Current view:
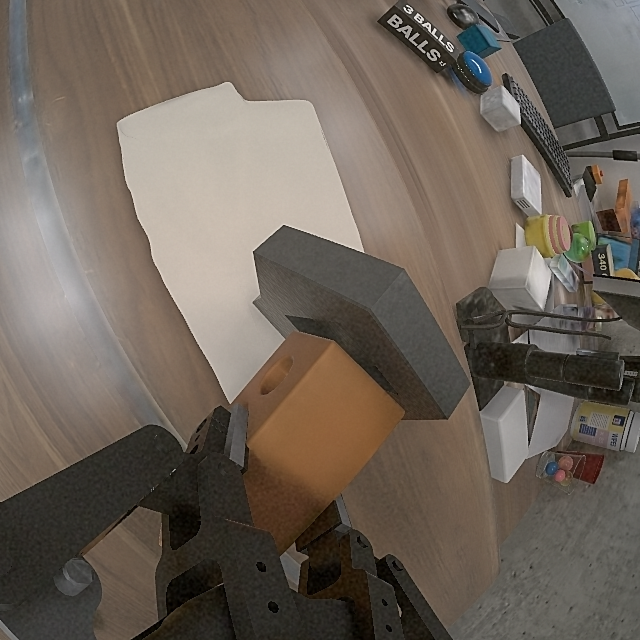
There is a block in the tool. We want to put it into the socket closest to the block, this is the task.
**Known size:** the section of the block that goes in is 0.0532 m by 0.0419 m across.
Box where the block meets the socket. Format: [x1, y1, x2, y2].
[190, 210, 560, 580]
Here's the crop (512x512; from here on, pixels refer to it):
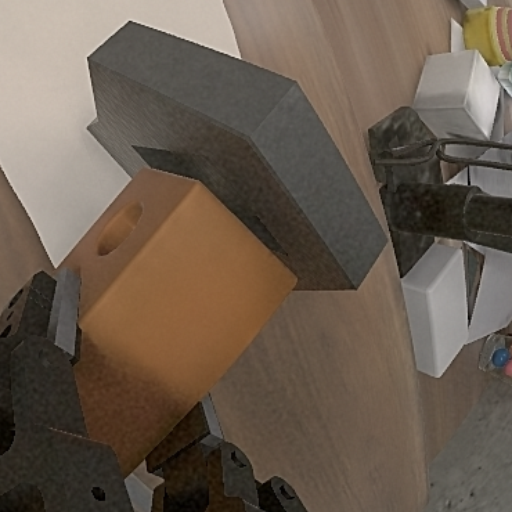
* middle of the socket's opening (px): x=202, y=196
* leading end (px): x=213, y=216
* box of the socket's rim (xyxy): [130, 145, 289, 256]
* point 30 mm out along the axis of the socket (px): x=142, y=264
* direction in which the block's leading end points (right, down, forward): [0.65, -0.73, 0.20]
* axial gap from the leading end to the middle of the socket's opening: 6 mm
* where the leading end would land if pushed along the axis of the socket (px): x=225, y=202
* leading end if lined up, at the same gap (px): x=192, y=208
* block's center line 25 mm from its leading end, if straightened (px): x=159, y=278

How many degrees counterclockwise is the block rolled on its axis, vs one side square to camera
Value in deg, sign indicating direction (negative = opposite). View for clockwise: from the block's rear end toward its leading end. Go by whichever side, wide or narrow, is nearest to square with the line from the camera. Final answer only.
-25

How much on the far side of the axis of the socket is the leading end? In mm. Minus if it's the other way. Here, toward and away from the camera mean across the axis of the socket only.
-11

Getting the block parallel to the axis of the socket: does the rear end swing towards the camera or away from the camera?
towards

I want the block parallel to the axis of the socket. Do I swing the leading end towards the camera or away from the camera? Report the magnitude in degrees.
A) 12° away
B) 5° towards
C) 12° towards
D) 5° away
D

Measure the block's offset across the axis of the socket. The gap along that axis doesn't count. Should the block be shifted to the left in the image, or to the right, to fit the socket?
It should be shifted to the left.

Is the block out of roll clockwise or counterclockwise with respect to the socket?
counterclockwise

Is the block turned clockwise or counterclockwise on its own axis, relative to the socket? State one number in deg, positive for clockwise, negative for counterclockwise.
-7
